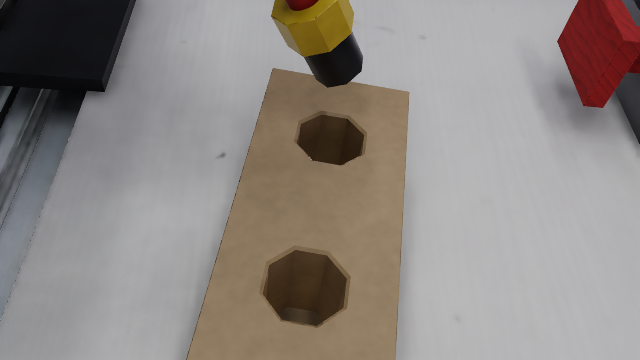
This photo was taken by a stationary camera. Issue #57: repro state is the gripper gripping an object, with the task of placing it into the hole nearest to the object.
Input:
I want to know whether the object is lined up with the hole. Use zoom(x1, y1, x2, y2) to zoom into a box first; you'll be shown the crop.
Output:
zoom(190, 0, 450, 260)
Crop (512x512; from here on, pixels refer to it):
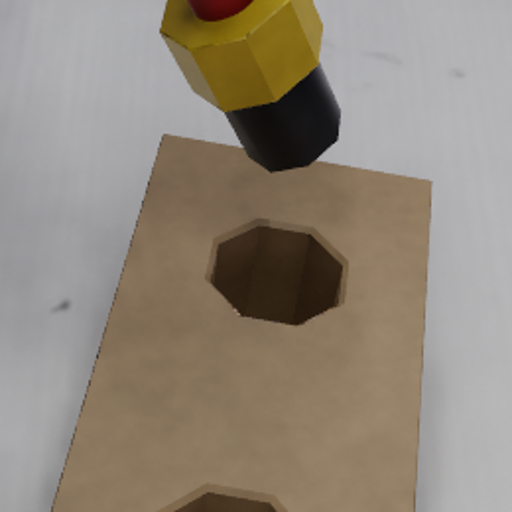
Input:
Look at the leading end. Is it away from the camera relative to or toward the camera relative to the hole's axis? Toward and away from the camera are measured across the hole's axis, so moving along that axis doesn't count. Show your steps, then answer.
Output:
Leading end at [295, 135], hole at [278, 270]
Gap along the axis ≈ 29.1 mm
Pushed straight in, it lands at [274, 256]
Its miss has a component of 12.9 px away from the camera
Scale that way ≈ 3.82 px/mm
Offset = 12.9 / 3.82 = 3.4 mm
=> Away
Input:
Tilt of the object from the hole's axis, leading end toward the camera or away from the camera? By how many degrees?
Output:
Away, 8 deg
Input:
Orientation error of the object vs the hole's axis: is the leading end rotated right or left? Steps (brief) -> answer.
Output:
Leading end at [295, 135]
20 mm back along its center line: [251, 46]
If it were straight, that would be at [312, 34]
The difference has a component of 58.4 px left
At about 6.46 px/mm, that's 58.4 / 6.46 = 9.0 mm
Its upper end leans asin(9.0 / 20) = 27° that way, so its leading end points right
=> Right
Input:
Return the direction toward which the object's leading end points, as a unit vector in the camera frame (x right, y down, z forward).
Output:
[0.37, 0.54, 0.75]
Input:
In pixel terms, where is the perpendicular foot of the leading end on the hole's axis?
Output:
[299, 149]
